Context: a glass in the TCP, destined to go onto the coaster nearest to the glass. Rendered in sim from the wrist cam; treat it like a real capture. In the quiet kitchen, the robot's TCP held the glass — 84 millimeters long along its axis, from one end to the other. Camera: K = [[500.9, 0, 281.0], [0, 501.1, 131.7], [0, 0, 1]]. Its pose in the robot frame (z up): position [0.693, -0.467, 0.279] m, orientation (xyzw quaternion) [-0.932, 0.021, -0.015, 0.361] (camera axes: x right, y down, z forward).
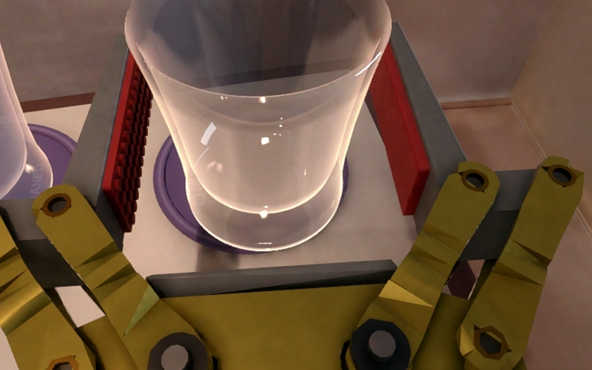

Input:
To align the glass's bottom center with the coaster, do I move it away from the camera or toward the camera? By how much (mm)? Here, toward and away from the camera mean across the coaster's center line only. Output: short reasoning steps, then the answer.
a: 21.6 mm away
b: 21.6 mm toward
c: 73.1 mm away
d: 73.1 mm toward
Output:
Bottom at [264, 184], coaster at [251, 165]
Gap along the axis ≈ 14.5 mm
Pushed straight on, it lands at [264, 204]
Its miss has a component of 39.3 px toward the camera
Scale that way ≈ 1.82 px/mm
Offset = 39.3 / 1.82 = 21.6 mm
Final answer: a

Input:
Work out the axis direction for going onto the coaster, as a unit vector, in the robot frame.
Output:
[0.00, 0.00, -1.00]

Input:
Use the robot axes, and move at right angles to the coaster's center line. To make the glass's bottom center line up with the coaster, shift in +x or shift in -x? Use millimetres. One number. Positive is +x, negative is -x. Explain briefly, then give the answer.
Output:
Move right ≈ -5.3 mm, along [1.00, 0.01, 0.00]
Move away from the camera ≈ 21.6 mm, along [-0.01, 1.00, 0.00]
x: -5.3 × 1.0 + 21.6 × -0.01 = -5.5 mm
Final answer: -5.5

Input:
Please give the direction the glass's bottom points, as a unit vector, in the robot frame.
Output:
[0.01, 0.00, -1.00]

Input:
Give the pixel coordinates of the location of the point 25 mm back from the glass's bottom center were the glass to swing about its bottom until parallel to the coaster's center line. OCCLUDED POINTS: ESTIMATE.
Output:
[263, 144]

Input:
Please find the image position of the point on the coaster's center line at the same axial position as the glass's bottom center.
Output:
[250, 145]
